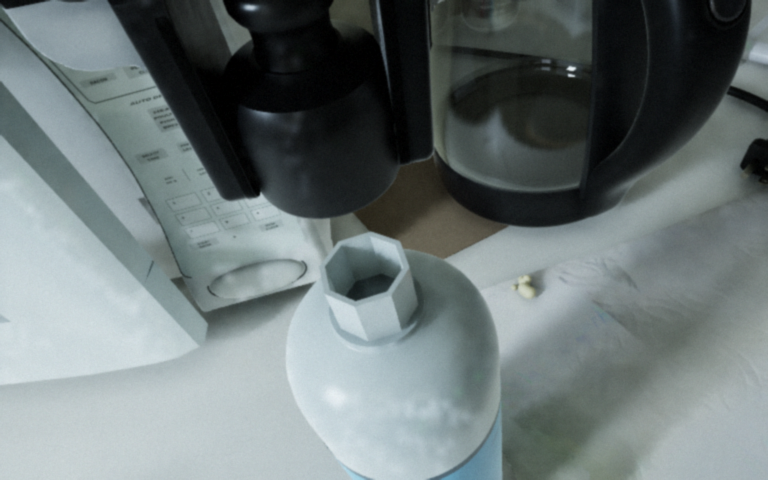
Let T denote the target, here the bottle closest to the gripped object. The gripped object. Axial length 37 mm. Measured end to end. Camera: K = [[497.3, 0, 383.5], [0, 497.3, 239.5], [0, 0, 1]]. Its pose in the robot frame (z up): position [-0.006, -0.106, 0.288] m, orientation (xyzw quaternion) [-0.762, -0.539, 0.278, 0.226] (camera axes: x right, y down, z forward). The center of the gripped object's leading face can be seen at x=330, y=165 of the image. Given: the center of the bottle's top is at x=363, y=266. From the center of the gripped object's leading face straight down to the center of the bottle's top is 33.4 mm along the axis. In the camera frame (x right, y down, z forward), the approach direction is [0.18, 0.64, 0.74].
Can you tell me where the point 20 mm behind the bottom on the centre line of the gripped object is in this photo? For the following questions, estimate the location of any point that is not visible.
x=304, y=74

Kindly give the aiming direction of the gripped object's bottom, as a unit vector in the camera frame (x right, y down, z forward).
[0.12, 0.60, 0.79]

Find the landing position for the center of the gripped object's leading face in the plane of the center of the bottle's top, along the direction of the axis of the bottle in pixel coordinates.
x=366, y=270

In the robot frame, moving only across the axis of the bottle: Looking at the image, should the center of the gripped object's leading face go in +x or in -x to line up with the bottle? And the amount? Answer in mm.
2 mm -x

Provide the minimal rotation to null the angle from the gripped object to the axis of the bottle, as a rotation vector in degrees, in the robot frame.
[2, -5, 0]

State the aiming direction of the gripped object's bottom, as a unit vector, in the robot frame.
[-0.08, -0.04, -1.00]

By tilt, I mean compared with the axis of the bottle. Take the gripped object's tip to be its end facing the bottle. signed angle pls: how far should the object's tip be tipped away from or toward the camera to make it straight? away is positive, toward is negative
-5°

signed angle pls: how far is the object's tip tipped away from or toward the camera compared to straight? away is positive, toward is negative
+5°

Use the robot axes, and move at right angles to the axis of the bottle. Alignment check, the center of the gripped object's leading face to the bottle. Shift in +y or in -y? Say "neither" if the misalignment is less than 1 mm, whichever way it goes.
neither

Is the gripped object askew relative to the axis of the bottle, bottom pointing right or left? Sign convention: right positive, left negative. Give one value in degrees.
-2

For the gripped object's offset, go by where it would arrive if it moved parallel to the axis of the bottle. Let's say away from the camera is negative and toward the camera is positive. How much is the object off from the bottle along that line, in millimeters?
+2 mm
